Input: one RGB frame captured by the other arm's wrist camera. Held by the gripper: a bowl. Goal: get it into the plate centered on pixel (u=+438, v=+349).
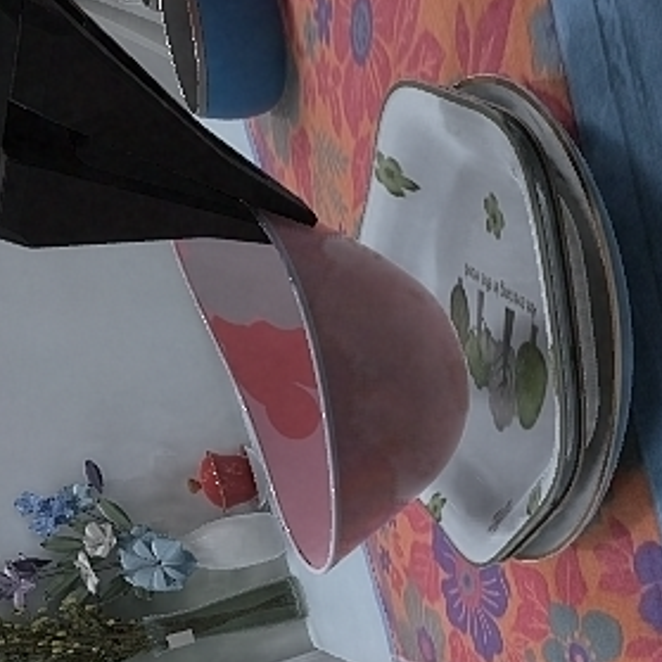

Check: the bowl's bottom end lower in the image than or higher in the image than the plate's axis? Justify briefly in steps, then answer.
Leading end at [433, 375], plate at [438, 349]
Gap along the axis ≈ 3.6 mm
Pushed straight in, it lands at [440, 375]
Its miss has a component of 26.0 px down in the image
Scale that way ≈ 2.34 px/mm
Offset = 26.0 / 2.34 = 11.1 mm
=> lower
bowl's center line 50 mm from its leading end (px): [316, 385]
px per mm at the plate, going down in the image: 2.4
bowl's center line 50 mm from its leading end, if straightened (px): [315, 385]
